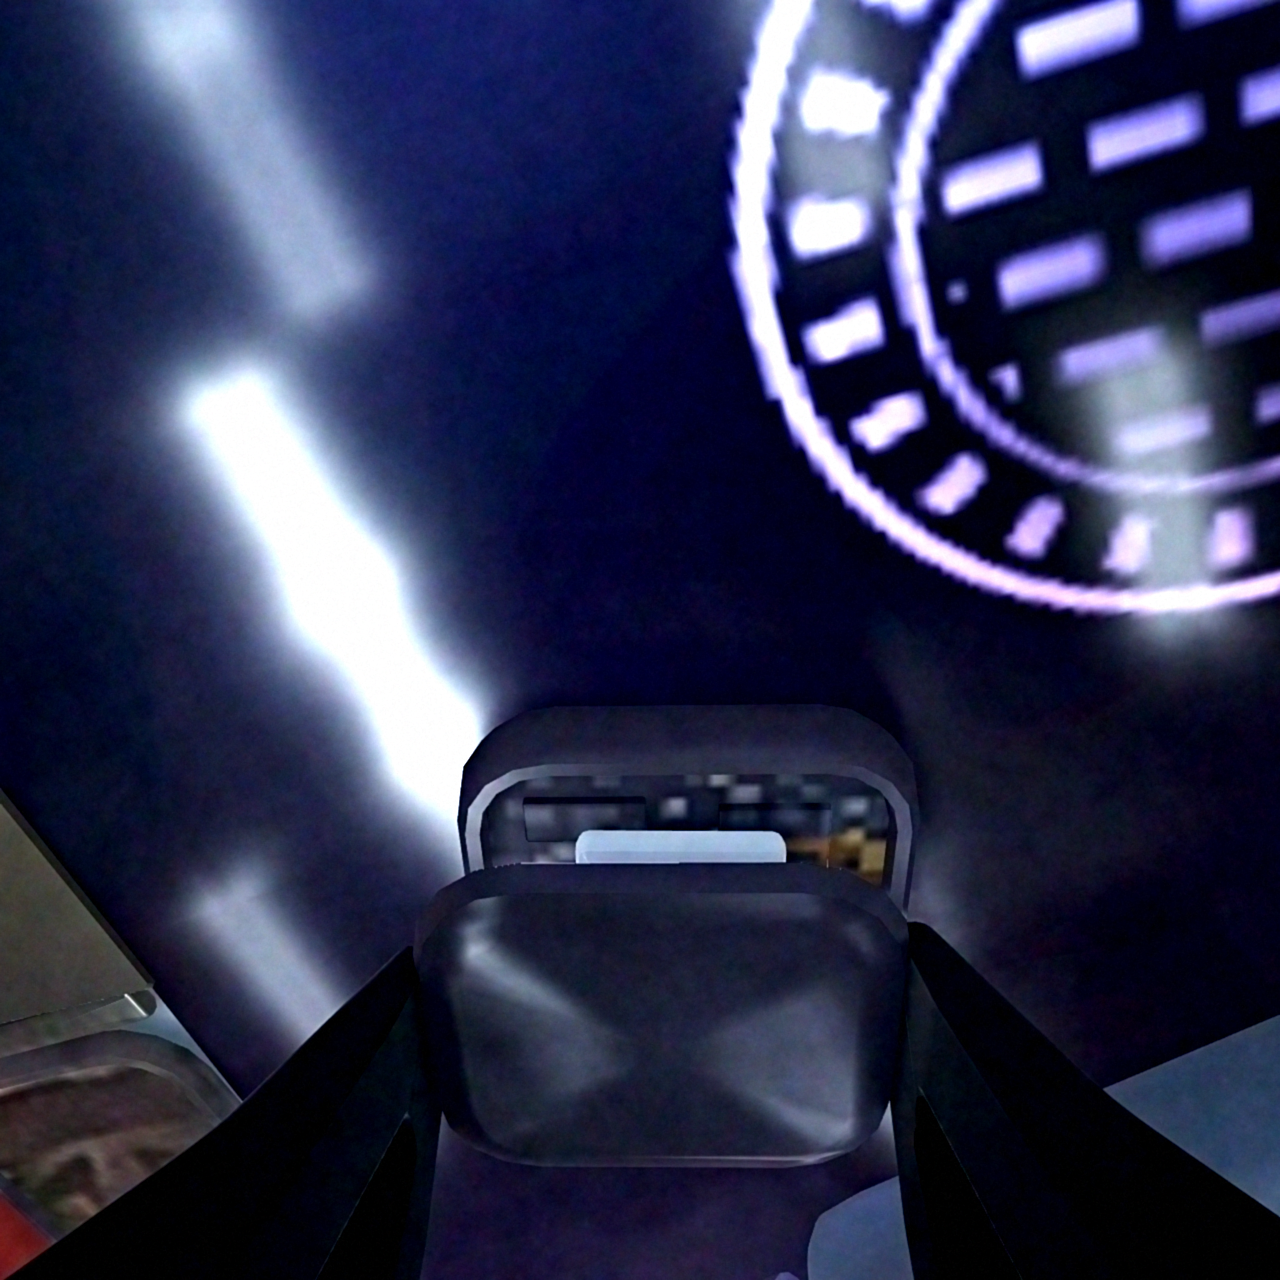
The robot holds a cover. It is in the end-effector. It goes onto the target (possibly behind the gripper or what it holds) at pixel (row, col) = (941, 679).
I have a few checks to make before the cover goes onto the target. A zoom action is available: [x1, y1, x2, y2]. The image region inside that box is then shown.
[300, 530, 1050, 1280]
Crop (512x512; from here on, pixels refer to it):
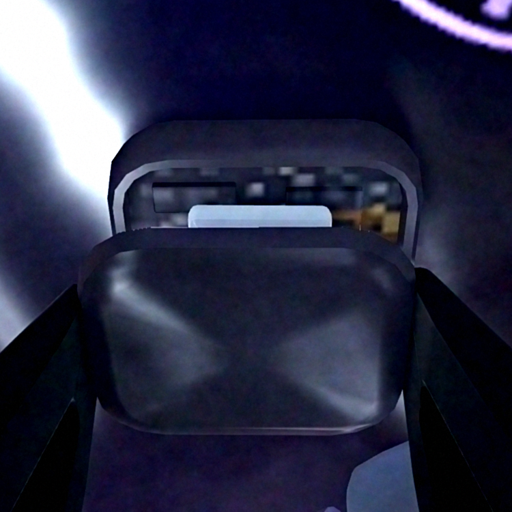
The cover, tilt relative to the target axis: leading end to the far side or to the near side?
Far side
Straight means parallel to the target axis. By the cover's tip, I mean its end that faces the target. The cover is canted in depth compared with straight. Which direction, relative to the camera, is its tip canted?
Away from the camera
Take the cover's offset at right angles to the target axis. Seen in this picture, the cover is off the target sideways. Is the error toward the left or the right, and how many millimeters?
Toward the left, 1.7 mm
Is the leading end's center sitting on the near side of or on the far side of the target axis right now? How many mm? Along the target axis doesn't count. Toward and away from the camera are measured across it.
2.6 mm to the near side
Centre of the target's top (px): [259, 281]
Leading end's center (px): [246, 329]
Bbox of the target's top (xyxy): [186, 218, 334, 337]
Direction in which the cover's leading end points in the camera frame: [0.02, -0.50, 0.87]
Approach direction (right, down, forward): [0.02, -0.54, 0.84]
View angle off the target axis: 47 degrees
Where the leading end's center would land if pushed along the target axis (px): [247, 268]
